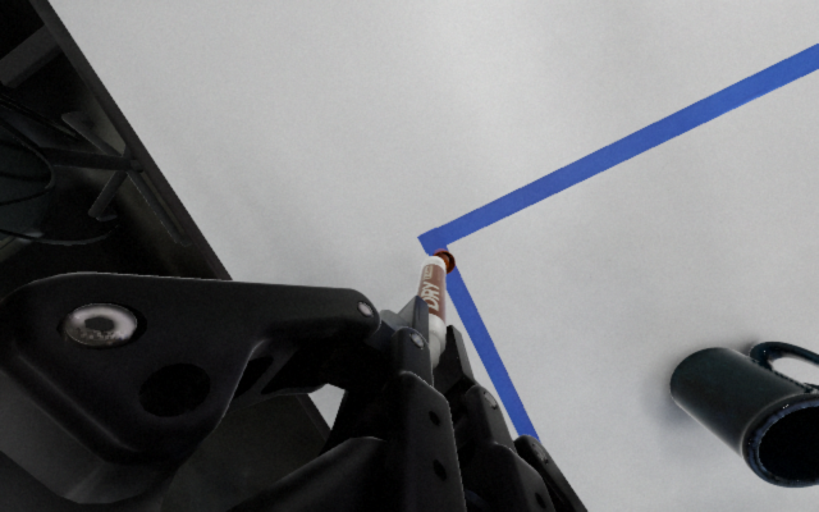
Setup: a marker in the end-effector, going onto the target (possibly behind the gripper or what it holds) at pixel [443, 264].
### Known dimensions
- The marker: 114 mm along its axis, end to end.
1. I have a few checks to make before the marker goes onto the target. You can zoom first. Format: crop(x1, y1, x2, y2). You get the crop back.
crop(380, 190, 510, 320)
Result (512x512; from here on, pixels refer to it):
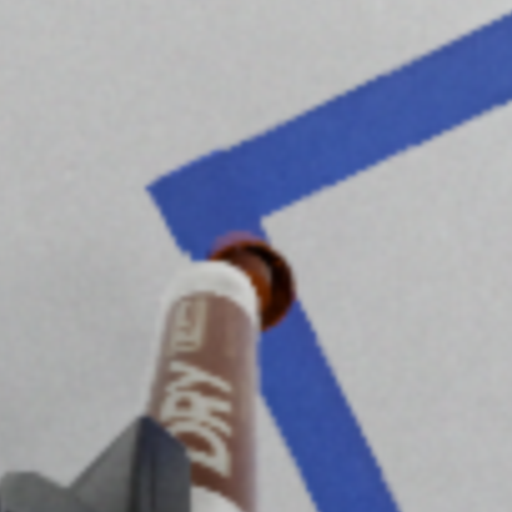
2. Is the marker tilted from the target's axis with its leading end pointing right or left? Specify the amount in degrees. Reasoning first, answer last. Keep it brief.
Leading end at (210, 304)
50 mm back along its center line: (196, 427)
If it were straight, that would be at (223, 396)
The difference has a component of 26.6 px left
At about 7.07 px/mm, that's 26.6 / 7.07 = 3.8 mm
Its tail end leans asin(3.8 / 50) = 4° that way, so its leading end points right
=> right, 4 degrees
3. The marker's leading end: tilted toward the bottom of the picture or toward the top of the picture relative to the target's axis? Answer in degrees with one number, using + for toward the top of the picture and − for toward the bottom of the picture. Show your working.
Leading end at (210, 304)
50 mm back along its center line: (196, 427)
If it were straight, that would be at (223, 396)
The difference has a component of 32.5 px toward the bottom of the picture
At about 6.66 px/mm, that's 32.5 / 6.66 = 4.9 mm
Its tail end leans asin(4.9 / 50) = 6° that way, so its leading end points toward the top of the picture
=> 6
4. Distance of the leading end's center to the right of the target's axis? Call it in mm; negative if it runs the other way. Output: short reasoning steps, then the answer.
Leading end at (210, 304), target at (248, 295)
Gap along the axis ≈ 6.3 mm
Pushed straight on, it lands at (208, 296)
Its miss has a component of 40.1 px left
Scale that way ≈ 5.2 px/mm
Offset = 40.1 / 5.2 = 7.7 mm
=> -7.7
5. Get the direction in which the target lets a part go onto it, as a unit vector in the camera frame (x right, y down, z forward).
[0.05, -0.22, 0.97]
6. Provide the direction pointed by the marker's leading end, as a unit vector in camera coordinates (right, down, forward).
[0.12, -0.31, 0.94]
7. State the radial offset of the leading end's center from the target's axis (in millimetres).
7.7 mm
